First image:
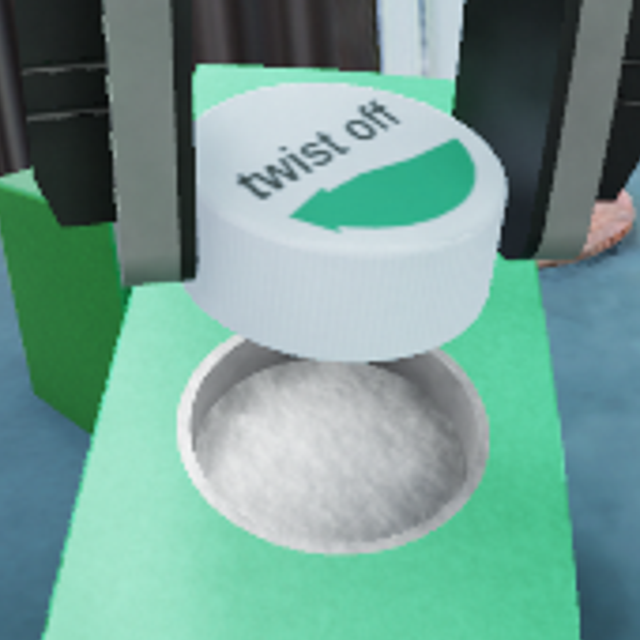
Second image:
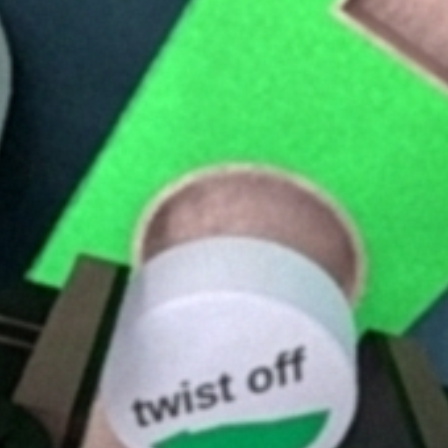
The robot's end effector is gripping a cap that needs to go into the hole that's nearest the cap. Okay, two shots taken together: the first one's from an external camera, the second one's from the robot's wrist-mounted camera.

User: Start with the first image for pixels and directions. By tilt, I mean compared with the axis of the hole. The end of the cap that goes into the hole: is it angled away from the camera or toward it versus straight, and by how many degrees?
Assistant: Toward the camera, 4°
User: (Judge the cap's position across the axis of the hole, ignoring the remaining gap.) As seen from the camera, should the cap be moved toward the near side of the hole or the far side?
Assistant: near
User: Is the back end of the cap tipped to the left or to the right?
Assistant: right
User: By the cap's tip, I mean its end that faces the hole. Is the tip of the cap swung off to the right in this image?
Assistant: No.
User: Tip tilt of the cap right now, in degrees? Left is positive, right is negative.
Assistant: +3°
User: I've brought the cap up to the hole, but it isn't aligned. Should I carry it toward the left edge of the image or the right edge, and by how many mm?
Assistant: The right edge, 1.5 mm
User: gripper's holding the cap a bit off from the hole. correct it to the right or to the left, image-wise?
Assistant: to the right
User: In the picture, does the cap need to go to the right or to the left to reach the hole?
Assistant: It needs to go to the right.
